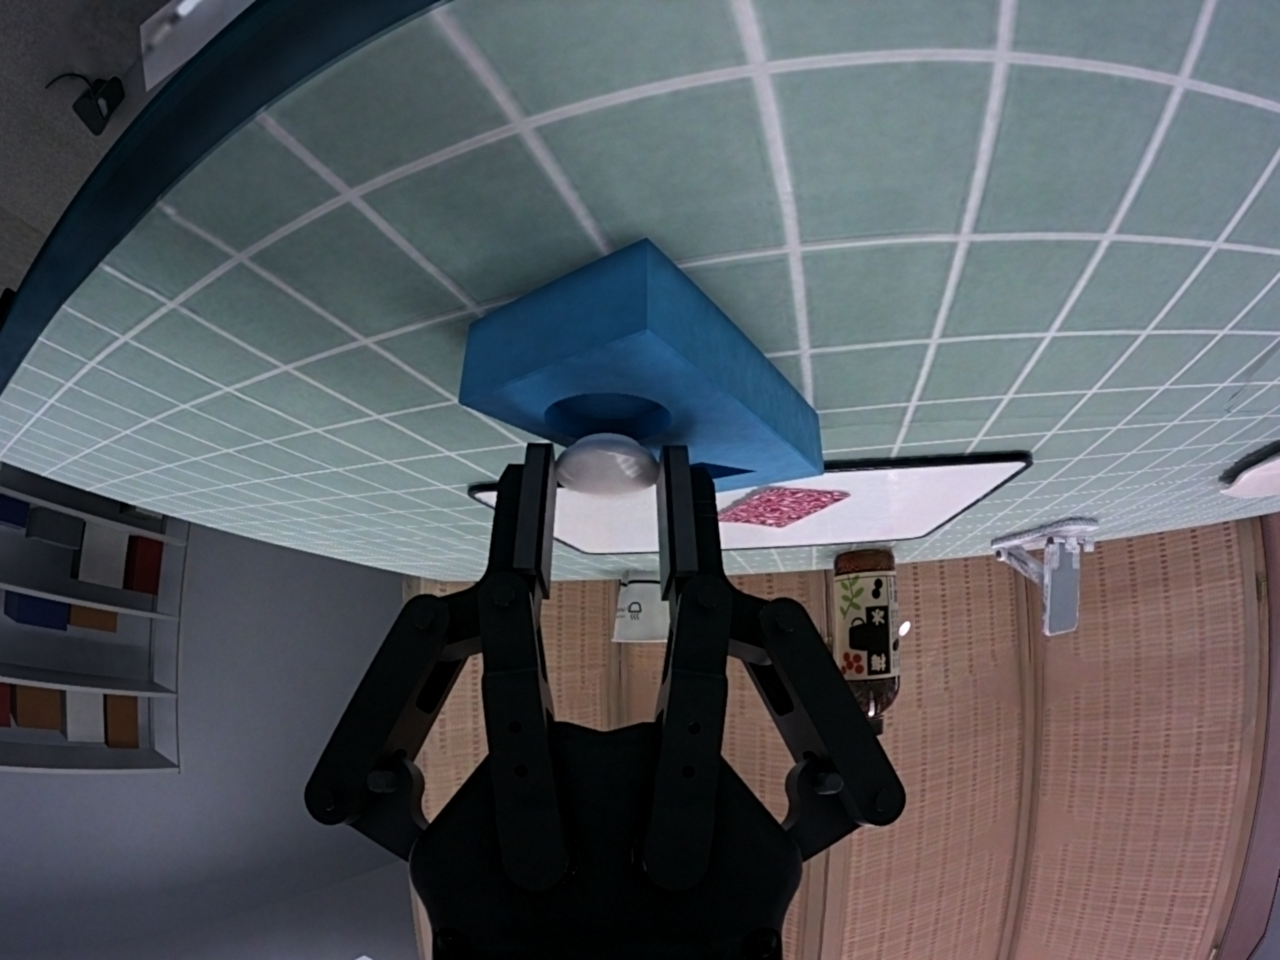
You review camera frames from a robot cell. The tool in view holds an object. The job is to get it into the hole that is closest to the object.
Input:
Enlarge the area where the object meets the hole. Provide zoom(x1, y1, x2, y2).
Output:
zoom(500, 310, 740, 550)
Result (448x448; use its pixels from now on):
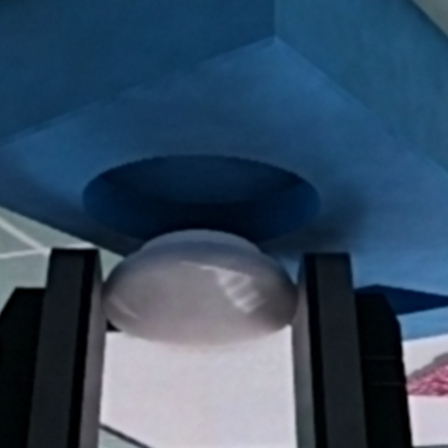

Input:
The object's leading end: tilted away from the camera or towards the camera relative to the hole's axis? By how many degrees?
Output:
9 degrees away

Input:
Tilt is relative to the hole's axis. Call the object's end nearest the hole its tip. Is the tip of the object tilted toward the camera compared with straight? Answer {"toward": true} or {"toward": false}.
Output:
{"toward": false}

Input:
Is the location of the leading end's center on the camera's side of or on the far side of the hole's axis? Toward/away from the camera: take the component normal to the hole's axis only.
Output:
Far side

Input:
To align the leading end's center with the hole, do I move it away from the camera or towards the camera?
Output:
Towards

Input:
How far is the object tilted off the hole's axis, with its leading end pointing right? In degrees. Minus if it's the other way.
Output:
0
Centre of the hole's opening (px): [201, 205]
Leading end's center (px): [199, 261]
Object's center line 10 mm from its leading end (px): [199, 321]
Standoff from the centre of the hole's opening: 2 mm
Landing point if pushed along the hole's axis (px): [200, 246]
